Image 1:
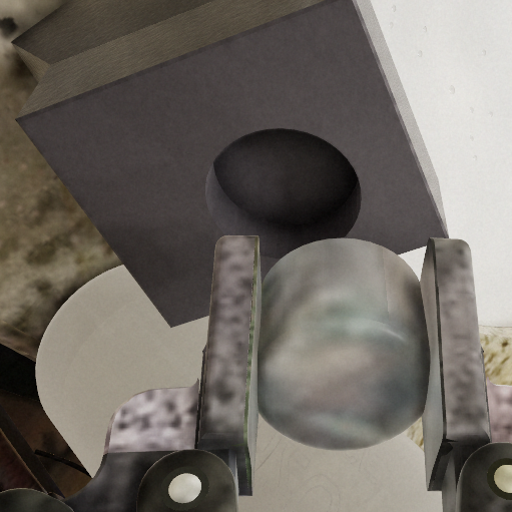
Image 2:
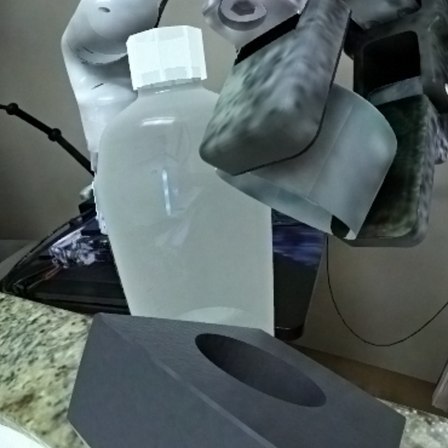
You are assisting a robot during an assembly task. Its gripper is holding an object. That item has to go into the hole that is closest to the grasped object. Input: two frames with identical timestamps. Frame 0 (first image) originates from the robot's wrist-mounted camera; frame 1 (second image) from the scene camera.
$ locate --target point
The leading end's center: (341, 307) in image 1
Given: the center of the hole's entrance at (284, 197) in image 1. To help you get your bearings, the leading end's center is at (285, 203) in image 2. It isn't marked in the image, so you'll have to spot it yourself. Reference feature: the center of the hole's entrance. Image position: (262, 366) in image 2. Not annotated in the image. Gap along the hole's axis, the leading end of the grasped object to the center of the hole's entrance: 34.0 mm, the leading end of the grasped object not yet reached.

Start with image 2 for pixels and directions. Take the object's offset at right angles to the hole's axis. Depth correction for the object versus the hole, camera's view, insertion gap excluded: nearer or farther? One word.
farther
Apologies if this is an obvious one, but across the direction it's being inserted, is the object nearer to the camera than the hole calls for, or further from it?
nearer
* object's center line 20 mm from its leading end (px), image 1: (343, 382)
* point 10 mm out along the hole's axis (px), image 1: (281, 224)
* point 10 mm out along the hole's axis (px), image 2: (281, 327)
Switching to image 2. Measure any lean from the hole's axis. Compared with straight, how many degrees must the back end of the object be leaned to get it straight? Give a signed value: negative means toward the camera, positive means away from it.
+2°
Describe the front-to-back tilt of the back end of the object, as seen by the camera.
Leaning toward the camera
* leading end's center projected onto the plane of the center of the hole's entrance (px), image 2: (216, 353)
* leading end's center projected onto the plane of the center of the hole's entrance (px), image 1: (340, 205)
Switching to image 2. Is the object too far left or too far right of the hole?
left
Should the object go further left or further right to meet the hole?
right
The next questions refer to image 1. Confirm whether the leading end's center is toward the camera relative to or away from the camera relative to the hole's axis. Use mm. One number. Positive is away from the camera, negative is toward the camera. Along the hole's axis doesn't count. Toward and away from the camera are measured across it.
1.2
